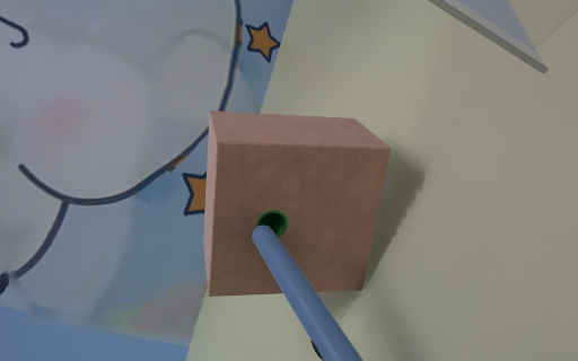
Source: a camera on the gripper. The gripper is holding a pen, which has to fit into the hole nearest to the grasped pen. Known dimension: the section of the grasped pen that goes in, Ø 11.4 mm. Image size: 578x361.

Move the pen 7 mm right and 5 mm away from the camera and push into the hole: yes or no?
No. Tilt the pen's rear end 11° left and 18° toward the camera, pivoting on its leading end. Then make that move, and guide it straight in.
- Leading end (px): (260, 231)
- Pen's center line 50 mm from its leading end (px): (312, 312)
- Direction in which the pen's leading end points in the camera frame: [-0.45, -0.56, 0.69]
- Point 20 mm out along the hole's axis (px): (280, 245)
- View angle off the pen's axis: 49°
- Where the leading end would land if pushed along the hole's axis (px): (256, 221)
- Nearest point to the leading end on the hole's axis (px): (276, 235)
